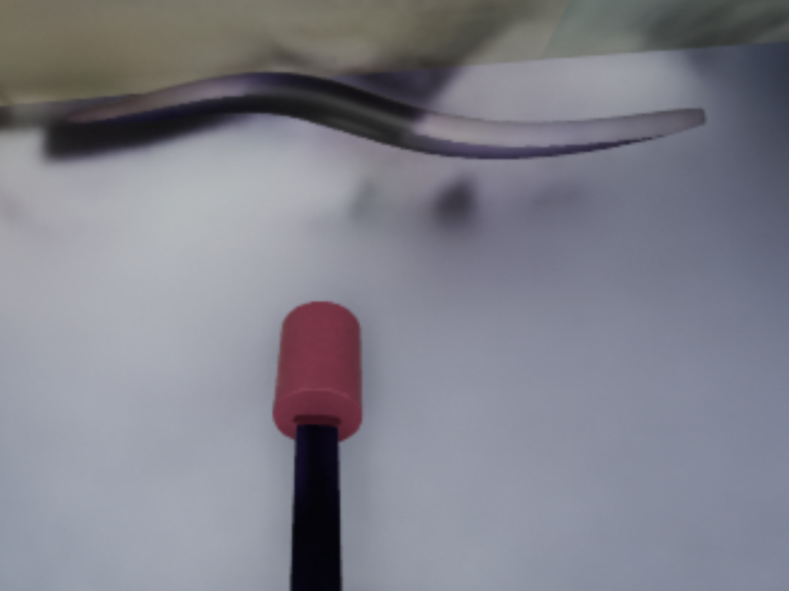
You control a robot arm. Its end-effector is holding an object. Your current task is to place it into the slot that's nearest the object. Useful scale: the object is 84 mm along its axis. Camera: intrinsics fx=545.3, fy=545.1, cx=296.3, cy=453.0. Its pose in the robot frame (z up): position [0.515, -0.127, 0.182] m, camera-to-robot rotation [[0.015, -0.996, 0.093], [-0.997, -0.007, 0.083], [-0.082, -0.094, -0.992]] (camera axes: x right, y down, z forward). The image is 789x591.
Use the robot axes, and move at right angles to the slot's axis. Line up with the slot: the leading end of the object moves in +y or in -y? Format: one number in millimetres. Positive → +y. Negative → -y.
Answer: +0.2
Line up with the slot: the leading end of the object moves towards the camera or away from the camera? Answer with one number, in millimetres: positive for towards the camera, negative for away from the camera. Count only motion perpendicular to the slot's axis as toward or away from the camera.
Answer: -2.8
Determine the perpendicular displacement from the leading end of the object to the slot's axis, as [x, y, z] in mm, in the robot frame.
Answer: [-1.4, 0.2, -2.4]
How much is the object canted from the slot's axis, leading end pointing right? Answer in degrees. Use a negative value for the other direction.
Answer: -2
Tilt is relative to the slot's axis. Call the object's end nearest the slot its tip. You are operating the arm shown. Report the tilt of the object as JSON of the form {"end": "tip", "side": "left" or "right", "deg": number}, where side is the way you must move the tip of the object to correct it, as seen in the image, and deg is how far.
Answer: {"end": "tip", "side": "right", "deg": 2}
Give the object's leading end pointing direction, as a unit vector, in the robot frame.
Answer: [0.86, 0.03, -0.50]
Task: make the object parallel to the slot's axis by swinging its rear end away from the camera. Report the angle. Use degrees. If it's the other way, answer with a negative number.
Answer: +1
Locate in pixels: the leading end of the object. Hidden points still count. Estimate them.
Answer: (317, 426)
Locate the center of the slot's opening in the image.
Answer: (317, 419)
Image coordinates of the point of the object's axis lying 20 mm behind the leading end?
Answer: (317, 497)
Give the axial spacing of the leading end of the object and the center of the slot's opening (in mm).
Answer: 4.6
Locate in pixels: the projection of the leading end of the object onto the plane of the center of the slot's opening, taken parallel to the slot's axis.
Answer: (317, 412)
